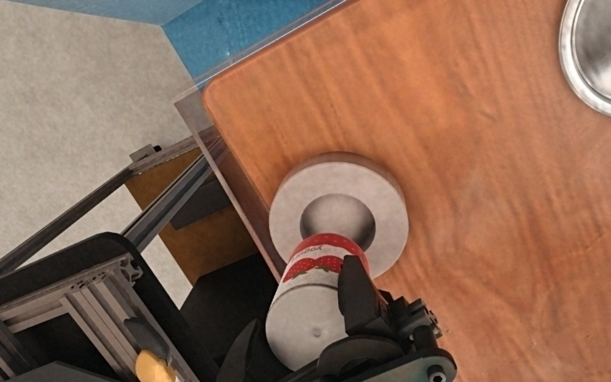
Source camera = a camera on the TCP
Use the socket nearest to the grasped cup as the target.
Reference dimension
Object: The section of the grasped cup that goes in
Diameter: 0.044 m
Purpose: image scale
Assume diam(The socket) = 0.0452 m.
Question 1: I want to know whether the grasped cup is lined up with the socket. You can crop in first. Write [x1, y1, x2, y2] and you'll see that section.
[230, 132, 480, 382]
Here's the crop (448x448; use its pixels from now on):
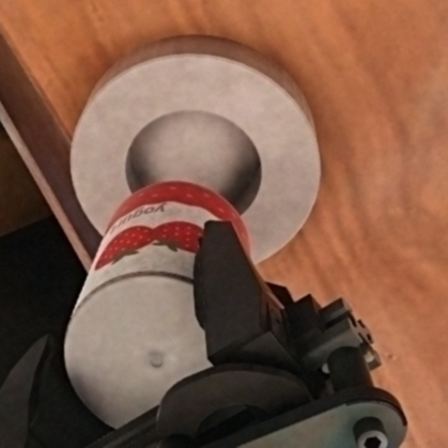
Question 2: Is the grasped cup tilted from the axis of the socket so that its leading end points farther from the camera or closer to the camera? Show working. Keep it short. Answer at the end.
Leading end at [177, 247]
50 mm back along its center line: [160, 337]
If it were straight, that would be at [161, 359]
The difference has a component of 20.8 px closer to the camera
At about 3.23 px/mm, that's 20.8 / 3.23 = 6.4 mm
Its rear end leans asin(6.4 / 50) = 7° that way, so its leading end points farther from the camera
So: farther
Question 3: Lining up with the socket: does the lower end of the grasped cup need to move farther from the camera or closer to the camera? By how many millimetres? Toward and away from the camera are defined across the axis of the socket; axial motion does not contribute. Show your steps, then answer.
Leading end at [177, 247], socket at [192, 172]
Gap along the axis ≈ 31.2 mm
Pushed straight in, it lands at [184, 195]
Its miss has a component of 24.5 px farther from the camera
Scale that way ≈ 2.62 px/mm
Offset = 24.5 / 2.62 = 9.4 mm
So: closer, 9.4 mm
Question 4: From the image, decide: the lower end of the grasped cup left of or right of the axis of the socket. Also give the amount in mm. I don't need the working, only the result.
left, 1.5 mm
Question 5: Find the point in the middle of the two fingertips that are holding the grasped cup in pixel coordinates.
[154, 315]
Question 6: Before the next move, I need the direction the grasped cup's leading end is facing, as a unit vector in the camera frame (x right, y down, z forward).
[0.13, -0.28, 0.95]
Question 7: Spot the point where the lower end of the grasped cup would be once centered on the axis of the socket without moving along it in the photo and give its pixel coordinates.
[186, 221]
